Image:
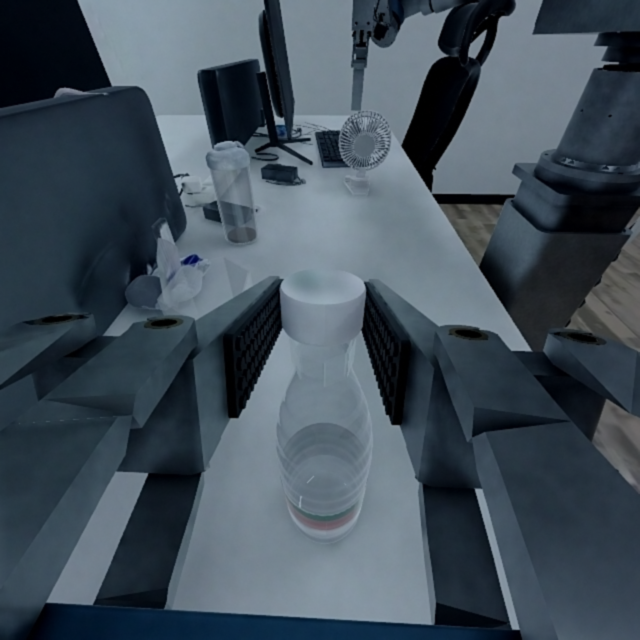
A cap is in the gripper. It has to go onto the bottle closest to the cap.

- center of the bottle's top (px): (322, 337)
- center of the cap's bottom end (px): (322, 325)
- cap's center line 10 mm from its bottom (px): (322, 303)
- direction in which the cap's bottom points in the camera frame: [-0.02, 0.86, 0.52]
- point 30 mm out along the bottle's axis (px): (322, 277)
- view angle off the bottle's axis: 44 degrees
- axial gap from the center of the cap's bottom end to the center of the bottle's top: 4.4 mm
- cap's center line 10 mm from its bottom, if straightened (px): (322, 306)
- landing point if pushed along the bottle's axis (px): (322, 332)

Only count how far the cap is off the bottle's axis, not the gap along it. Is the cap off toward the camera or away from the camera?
away from the camera

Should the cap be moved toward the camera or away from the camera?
toward the camera

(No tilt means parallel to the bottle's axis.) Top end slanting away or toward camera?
away

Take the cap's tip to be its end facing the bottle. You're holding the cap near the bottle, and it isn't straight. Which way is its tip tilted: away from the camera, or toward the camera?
toward
